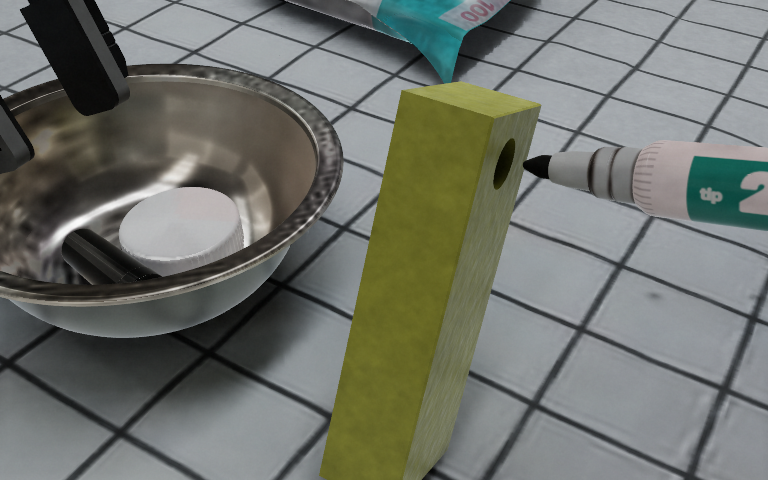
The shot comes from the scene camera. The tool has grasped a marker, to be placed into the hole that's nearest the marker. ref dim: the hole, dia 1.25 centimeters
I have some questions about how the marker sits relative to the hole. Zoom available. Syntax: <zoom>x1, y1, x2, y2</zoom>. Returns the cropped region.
<zoom>480, 120, 660, 300</zoom>
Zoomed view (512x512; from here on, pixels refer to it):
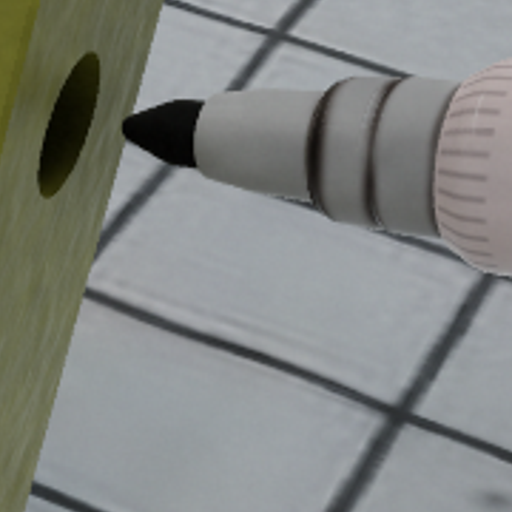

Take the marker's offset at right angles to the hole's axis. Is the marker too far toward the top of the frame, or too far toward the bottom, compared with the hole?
Too far toward the top

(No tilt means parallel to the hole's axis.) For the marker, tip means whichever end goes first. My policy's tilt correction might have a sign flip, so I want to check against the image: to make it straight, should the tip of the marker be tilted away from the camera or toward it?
The tip should be tilted toward the camera.

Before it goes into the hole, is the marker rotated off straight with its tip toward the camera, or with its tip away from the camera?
It's rotated with its tip away from the camera.

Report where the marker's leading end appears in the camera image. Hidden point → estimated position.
[124, 126]

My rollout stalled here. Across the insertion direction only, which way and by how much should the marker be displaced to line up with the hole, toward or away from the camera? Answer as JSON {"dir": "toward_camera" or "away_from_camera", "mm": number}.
{"dir": "toward_camera", "mm": 2}

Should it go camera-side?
Yes.

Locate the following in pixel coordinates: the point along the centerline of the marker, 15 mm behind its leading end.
[295, 144]

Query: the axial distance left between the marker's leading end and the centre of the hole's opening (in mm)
4

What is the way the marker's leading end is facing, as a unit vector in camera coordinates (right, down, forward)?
[-0.79, -0.14, 0.60]

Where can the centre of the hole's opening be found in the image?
[69, 125]

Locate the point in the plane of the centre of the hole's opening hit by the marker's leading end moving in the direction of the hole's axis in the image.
[81, 113]

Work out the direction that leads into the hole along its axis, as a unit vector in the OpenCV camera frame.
[-0.87, -0.32, 0.36]

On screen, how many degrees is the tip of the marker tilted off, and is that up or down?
10°, down
